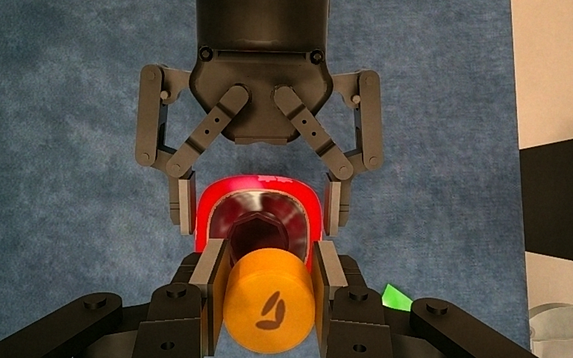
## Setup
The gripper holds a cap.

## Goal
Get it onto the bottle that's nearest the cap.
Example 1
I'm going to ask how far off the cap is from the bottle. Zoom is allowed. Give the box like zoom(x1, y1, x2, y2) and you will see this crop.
zoom(160, 138, 380, 358)
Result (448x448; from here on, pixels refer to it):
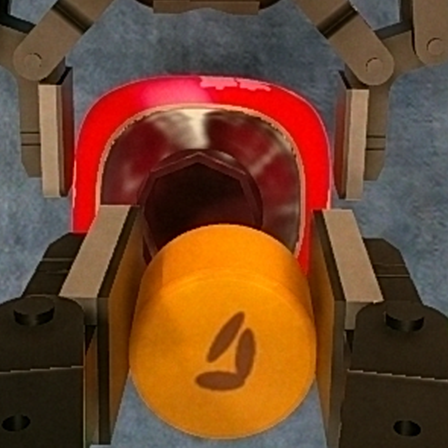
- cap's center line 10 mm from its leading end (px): (223, 333)
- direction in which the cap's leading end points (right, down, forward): [-0.03, -0.24, 0.97]
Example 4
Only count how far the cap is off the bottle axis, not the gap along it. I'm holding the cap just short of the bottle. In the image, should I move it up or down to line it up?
up
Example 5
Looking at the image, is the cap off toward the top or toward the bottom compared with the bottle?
It's off toward the bottom of the image.
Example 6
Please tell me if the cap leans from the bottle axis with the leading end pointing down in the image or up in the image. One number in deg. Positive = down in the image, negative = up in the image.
-17
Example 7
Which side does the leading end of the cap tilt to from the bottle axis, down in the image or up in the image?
up
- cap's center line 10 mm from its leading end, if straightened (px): (224, 316)
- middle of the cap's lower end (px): (224, 304)
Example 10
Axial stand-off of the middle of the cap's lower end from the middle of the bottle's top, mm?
Hard to tell from nearly end-on: probably 0 to 18 mm. A look from the side would help.
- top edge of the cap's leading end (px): (224, 223)
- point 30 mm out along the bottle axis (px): (191, 240)
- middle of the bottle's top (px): (196, 221)
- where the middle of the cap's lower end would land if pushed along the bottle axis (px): (224, 292)
